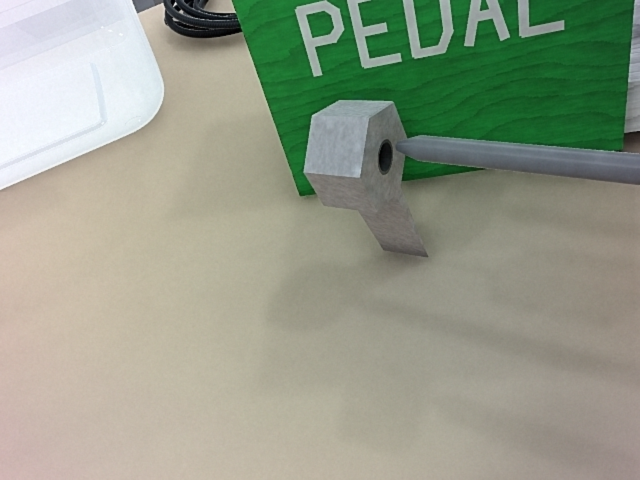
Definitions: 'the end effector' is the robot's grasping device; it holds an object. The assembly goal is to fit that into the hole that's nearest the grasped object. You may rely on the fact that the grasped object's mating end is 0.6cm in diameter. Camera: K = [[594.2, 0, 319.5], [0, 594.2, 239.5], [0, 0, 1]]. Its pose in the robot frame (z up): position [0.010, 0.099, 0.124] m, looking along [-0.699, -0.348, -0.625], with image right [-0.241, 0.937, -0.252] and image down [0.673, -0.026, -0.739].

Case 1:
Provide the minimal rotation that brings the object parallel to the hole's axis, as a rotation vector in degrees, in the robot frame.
[0, 0, 3]
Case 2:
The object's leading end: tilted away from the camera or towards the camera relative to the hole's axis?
away
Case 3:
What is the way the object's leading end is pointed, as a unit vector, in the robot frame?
[-0.30, -0.95, 0.00]
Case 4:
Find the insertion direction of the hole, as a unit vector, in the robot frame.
[-0.24, -0.97, 0.00]
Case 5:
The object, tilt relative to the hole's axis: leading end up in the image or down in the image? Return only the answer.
up
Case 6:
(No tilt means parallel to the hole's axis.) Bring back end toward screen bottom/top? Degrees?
Toward screen top, 2°
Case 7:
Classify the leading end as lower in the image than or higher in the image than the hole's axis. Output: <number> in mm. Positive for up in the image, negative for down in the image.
2.9
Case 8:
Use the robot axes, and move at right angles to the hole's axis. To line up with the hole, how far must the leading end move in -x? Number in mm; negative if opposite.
-1.8
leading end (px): x=396, y=145
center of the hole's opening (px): x=385, y=157
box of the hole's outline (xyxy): [378, 142, 391, 171]
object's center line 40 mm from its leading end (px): x=572, y=163
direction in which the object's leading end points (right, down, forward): [-0.82, -0.17, 0.54]
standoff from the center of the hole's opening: 2.6 mm
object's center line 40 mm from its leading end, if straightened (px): x=575, y=157
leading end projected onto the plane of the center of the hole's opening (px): x=386, y=145
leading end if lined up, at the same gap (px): x=395, y=157
